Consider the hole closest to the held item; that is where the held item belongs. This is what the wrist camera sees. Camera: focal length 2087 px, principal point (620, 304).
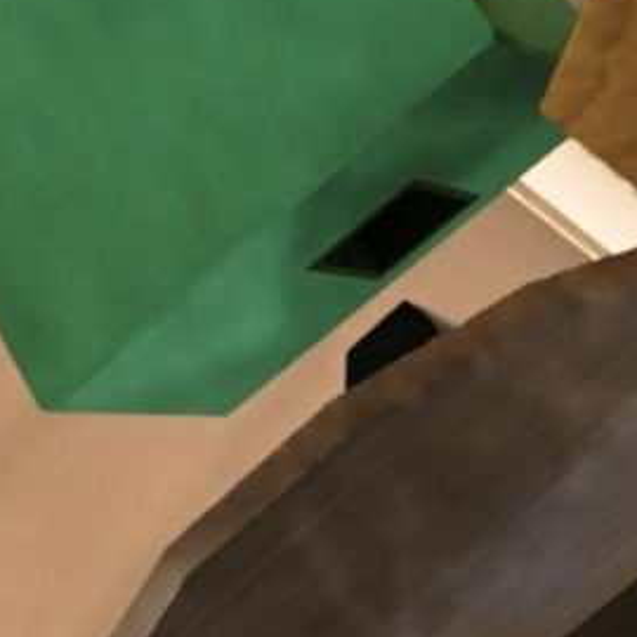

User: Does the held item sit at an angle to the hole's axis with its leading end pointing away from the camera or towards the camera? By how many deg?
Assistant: Away, 10.7°

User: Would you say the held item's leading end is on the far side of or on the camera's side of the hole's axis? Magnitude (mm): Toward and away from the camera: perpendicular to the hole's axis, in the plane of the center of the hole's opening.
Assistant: Far side, 3.5 mm

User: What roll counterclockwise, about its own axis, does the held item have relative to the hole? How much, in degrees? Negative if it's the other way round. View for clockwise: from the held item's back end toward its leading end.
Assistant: -2.2

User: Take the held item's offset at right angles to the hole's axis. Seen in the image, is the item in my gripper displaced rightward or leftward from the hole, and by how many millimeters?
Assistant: Leftward, 4.5 mm

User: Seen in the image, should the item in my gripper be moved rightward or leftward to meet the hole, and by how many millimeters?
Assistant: Rightward, 4.5 mm

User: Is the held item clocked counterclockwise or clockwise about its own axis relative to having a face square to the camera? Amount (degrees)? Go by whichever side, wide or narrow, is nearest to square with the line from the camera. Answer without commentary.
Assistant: Counterclockwise, 20.1°
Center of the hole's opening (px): (395, 231)
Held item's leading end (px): (395, 333)
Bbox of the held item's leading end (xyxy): [335, 292, 453, 372]
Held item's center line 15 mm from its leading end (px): (479, 468)
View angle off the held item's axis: 60.7°
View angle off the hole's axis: 69.1°
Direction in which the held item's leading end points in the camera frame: [-0.51, -0.73, 0.45]
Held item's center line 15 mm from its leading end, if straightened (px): (484, 478)
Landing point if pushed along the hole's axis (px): (357, 271)
